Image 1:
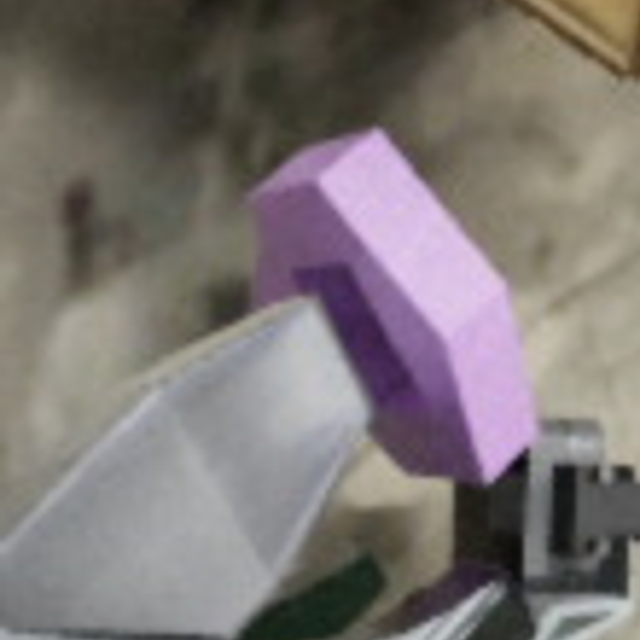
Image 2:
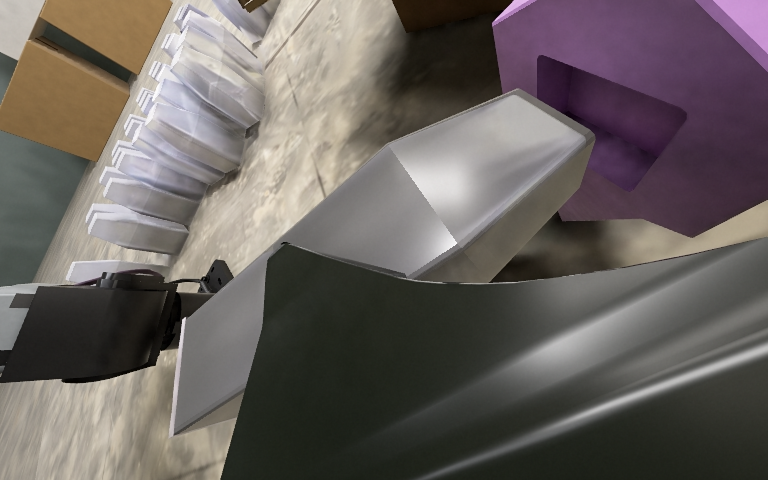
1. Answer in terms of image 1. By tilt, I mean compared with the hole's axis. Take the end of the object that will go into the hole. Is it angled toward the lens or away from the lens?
Away from the lens

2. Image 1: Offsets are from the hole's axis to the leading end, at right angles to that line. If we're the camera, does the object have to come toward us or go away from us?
away from us

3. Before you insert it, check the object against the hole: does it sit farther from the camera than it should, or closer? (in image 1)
Closer

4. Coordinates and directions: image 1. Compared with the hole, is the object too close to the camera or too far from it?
Too close

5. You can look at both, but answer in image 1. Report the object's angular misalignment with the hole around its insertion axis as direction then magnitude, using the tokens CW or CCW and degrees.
CCW 2

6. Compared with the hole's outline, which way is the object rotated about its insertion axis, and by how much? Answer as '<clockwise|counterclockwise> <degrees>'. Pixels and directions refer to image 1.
counterclockwise 2

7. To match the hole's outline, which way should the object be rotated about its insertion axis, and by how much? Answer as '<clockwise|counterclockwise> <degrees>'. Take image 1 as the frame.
clockwise 2

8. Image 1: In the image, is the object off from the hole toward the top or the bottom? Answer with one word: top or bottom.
top

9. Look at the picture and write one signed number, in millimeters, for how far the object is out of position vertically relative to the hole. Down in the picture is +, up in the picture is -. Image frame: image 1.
-3.3 mm

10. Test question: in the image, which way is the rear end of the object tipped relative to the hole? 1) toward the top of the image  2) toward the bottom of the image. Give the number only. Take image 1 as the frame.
1
